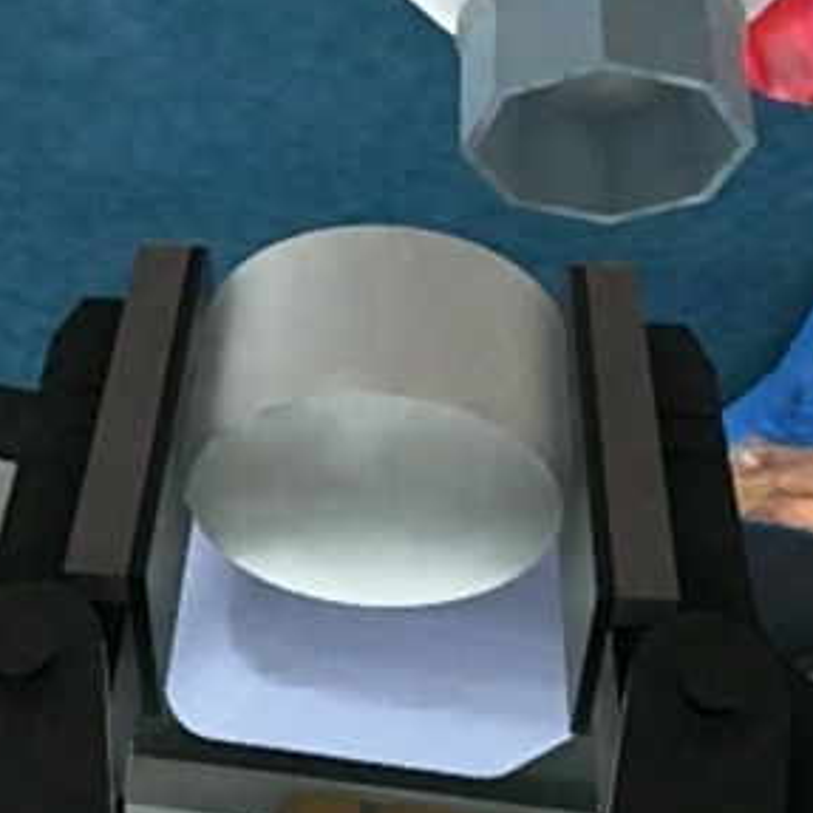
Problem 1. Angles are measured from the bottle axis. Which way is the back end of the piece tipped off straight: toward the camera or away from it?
The back end is tipped toward the camera.

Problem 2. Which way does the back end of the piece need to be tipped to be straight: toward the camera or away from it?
The back end needs to be tipped away from the camera.

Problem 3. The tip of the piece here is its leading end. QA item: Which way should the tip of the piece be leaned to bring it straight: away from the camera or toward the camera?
The tip should be leaned 11° toward the camera.

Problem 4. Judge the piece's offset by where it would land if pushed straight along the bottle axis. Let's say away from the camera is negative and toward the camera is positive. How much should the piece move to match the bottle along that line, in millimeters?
+6 mm

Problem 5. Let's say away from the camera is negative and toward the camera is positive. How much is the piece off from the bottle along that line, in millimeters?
-6 mm

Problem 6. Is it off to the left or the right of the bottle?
left

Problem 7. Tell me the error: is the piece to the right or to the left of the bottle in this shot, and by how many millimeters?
To the left, 22 millimeters
